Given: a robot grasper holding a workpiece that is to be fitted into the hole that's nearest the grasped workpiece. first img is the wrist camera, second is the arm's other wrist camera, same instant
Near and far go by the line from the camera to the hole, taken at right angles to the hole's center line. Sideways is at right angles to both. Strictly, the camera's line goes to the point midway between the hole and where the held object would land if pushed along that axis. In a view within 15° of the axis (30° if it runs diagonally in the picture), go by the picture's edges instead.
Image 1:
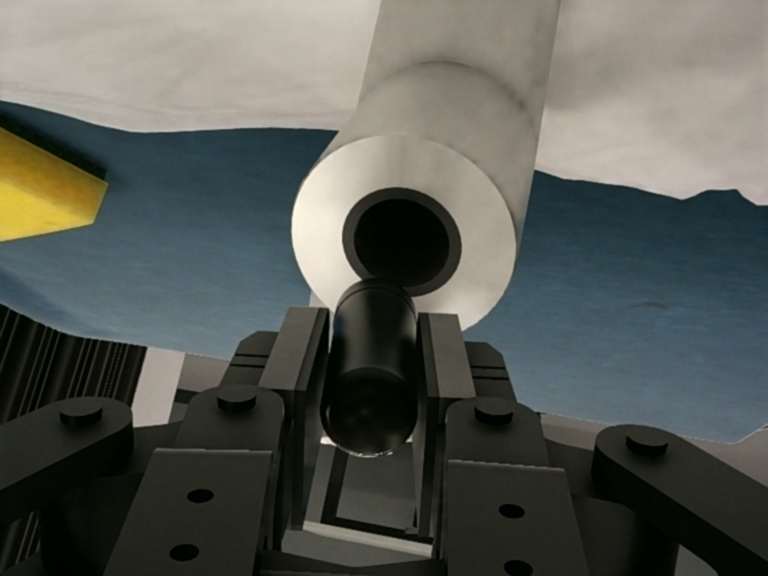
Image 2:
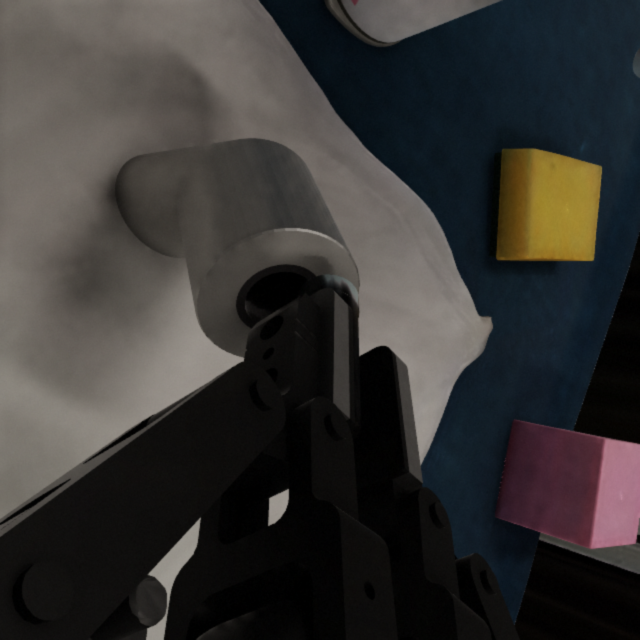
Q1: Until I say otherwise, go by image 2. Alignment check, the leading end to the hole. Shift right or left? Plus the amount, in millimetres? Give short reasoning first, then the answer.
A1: Leading end at [328, 298], hole at [279, 300]
Gap along the axis ≈ 8.4 mm
Pushed straight in, it lands at [320, 278]
Its miss has a component of 45.3 px right
Scale that way ≈ 3.69 px/mm
Offset = 45.3 / 3.69 = 12.3 mm
=> left, 12.3 mm

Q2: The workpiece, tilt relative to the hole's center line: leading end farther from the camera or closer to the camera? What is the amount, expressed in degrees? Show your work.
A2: Leading end at [328, 298]
10 mm back along its center line: [327, 323]
If it were straight, that would be at [338, 323]
The difference has a component of 2.5 px closer to the camera
At about 2.85 px/mm, that's 2.5 / 2.85 = 0.9 mm
Its rear end leans asin(0.9 / 10) = 5° that way, so its leading end points farther from the camera
=> farther, 5°

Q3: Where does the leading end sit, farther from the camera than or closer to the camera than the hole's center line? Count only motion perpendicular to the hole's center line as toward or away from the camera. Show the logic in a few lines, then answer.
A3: Image 2: leading end at [328, 298], hole at [279, 300]
Image 1: leading end at [375, 316], hole at [401, 244]
Let g be the gap along the axis, d the offset away from image 2's camera, and s the offset to the right in image 2
s ≈ 12.3 mm
In image 2 it looks 3.5 mm out along the axis: 0.66 g + 0.75 d - 0.04 s = 3.5
In image 1 it looks 1.2 mm across the axis (right is positive): -1.0 d - 0.08 s = 1.2
Solving: g = 8.5 mm, d = -2.2 mm
=> closer

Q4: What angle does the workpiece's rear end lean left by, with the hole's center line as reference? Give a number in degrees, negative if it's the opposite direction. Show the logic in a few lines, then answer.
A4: Leading end at [328, 298]
10 mm back along its center line: [327, 323]
If it were straight, that would be at [338, 323]
The difference has a component of 10.2 px left
At about 3.99 px/mm, that's 10.2 / 3.99 = 2.6 mm
Its rear end leans asin(2.6 / 10) = 15° that way, so its leading end points right
=> 15
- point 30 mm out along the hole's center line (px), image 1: [366, 321]
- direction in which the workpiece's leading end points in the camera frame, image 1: [0.02, -0.31, 0.95]
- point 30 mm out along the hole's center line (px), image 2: [305, 378]
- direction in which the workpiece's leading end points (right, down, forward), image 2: [0.02, -0.65, 0.76]
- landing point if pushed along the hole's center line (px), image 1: [384, 295]

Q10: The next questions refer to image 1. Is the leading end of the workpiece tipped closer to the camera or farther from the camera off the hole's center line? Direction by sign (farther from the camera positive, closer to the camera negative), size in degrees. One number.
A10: 14

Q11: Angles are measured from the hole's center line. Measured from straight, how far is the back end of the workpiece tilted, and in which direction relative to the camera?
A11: 14°, toward the camera

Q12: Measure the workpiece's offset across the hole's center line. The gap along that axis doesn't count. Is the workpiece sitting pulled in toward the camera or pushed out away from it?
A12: Pushed out away from the camera, 12.4 mm.

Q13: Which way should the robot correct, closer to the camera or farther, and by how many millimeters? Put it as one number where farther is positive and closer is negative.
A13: -12.4 mm
